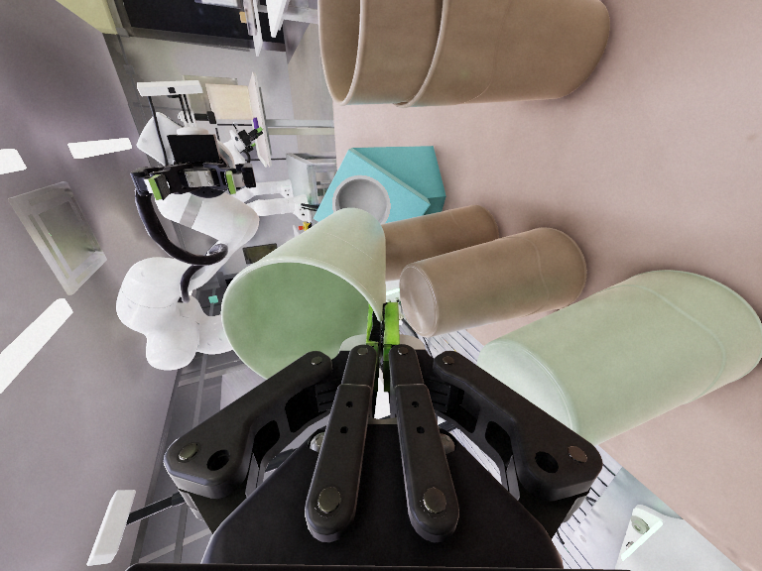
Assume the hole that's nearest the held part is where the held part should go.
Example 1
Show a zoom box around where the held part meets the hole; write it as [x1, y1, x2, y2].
[250, 80, 530, 360]
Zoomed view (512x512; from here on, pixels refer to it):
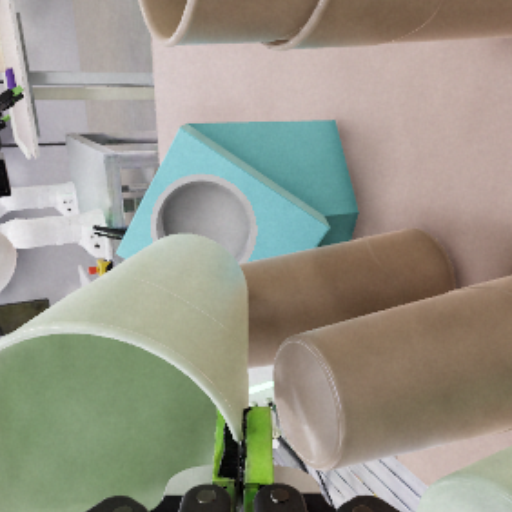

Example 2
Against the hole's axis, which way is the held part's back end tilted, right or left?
left

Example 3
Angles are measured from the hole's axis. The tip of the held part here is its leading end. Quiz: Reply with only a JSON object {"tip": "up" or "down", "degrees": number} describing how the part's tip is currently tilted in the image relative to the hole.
{"tip": "down", "degrees": 2}

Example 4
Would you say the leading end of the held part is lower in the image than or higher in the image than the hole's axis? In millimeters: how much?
lower, 6.3 mm

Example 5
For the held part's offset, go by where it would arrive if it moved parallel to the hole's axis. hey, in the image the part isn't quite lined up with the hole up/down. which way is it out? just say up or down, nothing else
down

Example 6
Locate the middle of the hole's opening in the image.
[203, 230]

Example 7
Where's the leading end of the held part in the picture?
[189, 292]

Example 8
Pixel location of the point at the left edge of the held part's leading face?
[132, 290]

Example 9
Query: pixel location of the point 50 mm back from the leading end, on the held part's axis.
[171, 325]

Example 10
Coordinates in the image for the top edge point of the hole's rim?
[201, 180]

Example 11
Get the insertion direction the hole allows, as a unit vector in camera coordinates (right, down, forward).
[0.03, -0.49, 0.87]

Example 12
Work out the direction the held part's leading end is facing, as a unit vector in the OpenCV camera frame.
[0.08, -0.46, 0.88]

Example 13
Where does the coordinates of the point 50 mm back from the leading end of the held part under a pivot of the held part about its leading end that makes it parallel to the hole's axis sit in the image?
[177, 328]

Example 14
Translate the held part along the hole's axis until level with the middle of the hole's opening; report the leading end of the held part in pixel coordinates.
[206, 239]
